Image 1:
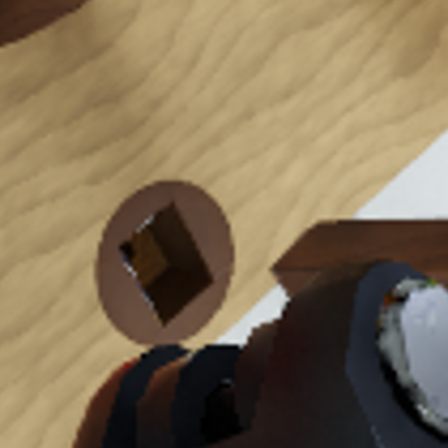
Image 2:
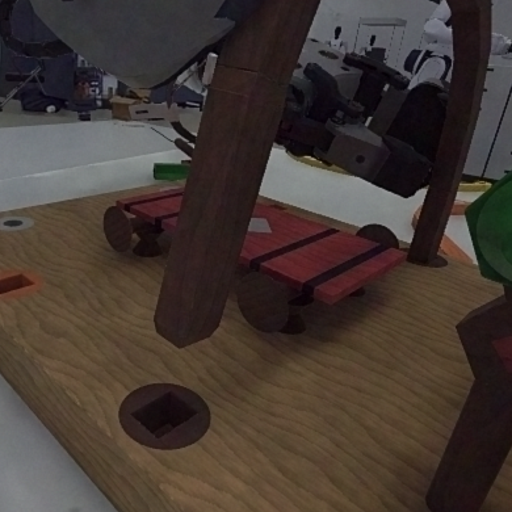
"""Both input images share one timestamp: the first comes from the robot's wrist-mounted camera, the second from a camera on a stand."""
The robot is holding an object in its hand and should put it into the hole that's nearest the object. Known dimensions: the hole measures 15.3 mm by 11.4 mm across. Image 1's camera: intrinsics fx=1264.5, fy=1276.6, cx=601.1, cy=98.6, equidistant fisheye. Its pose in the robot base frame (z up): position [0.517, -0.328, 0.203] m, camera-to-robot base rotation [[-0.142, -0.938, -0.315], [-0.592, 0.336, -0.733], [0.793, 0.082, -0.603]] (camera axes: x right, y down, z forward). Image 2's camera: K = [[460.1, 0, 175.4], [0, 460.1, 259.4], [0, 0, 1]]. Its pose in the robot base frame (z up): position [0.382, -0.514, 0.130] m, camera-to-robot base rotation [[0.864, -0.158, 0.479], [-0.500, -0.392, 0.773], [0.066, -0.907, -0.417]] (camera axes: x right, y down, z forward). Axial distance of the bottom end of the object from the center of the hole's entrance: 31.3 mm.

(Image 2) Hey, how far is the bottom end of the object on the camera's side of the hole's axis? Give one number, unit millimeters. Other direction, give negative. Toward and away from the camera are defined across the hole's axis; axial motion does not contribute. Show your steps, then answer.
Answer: Image 2: leading end at [183, 335], hole at [164, 413]
Image 1: leading end at [307, 282], hole at [167, 264]
Let g be the gap along the axis, d the offset away from image 2's camera, and s the offset to the right in image 2
s ≈ 3.5 mm
In image 2 it looks 20.1 mm out along the axis: 0.73 g + 0.68 d - 0.01 s = 20.1
In image 1 it looks 20.8 mm out along the axis: 0.57 g - 0.81 d - 0.1 s = 20.8
Solving: g = 31.4 mm, d = -4.0 mm
Final answer: +4.0

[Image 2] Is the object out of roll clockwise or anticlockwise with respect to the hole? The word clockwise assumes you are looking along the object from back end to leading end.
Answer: Anticlockwise

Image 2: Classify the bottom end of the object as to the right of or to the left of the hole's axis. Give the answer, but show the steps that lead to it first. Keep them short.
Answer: Leading end at [183, 335], hole at [164, 413]
Gap along the axis ≈ 31.3 mm
Pushed straight in, it lands at [175, 424]
Its miss has a component of 11.6 px to the right
Scale that way ≈ 3.34 px/mm
Offset = 11.6 / 3.34 = 3.5 mm
Final answer: Right

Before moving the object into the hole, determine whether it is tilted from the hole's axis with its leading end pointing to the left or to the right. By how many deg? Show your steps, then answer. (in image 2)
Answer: Leading end at [183, 335]
50 mm back along its center line: [233, 149]
If it were straight, that would be at [199, 146]
The difference has a component of 34.4 px to the right
At about 4.44 px/mm, that's 34.4 / 4.44 = 7.7 mm
Its back end leans asin(7.7 / 50) = 9° that way, so its leading end points to the left
Final answer: 9 deg left

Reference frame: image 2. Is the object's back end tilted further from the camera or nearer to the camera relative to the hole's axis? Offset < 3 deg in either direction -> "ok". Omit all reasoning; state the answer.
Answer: Further

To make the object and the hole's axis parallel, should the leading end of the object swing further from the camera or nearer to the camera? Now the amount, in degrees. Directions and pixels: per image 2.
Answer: 4 deg further

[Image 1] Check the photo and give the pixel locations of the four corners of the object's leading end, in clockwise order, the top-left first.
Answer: [303, 227], [349, 295], [312, 337], [264, 269]

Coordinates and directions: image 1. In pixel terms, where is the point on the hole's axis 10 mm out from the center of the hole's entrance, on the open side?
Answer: [201, 275]

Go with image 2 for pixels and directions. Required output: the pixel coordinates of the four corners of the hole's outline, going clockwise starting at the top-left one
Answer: [132, 414], [171, 392], [197, 412], [157, 438]

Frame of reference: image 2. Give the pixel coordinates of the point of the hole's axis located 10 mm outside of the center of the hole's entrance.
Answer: [166, 387]

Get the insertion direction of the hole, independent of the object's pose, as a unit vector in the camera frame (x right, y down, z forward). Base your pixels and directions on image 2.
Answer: [-0.07, 0.91, 0.42]

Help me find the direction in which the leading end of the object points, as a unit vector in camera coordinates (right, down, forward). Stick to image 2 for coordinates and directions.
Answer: [-0.22, 0.91, 0.35]

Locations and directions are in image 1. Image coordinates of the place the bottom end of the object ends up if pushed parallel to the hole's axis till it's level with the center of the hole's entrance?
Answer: [190, 247]
